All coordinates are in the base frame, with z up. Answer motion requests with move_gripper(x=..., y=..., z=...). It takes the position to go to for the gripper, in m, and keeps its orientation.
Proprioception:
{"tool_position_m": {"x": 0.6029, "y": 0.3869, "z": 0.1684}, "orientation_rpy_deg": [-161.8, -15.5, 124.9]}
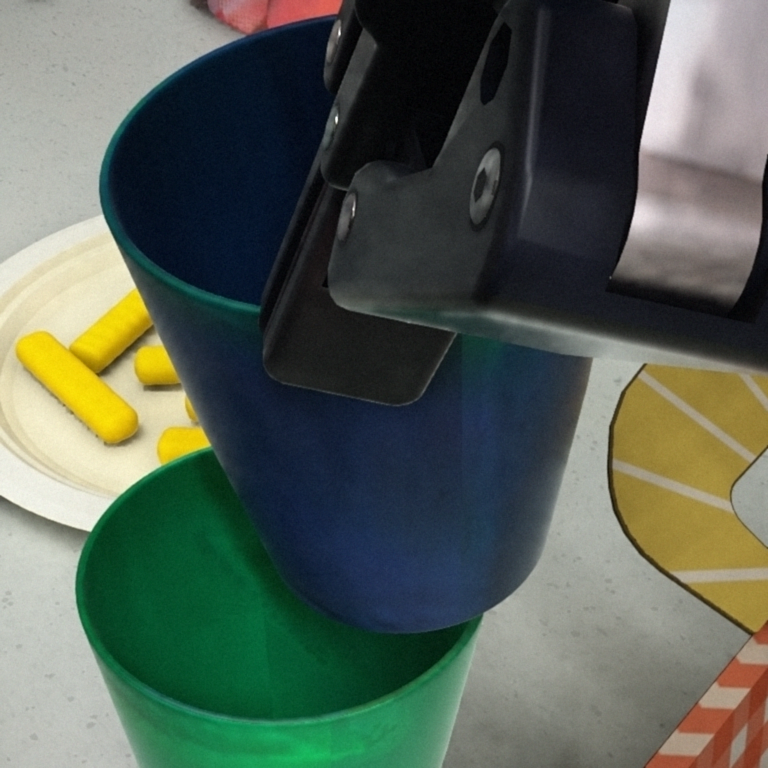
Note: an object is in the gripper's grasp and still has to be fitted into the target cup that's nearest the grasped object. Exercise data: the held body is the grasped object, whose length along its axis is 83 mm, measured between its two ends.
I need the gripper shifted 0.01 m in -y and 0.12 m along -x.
move_gripper(x=0.4829, y=0.3769, z=0.1684)
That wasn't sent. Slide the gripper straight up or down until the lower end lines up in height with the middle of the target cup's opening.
move_gripper(x=0.6029, y=0.3869, z=0.1543)
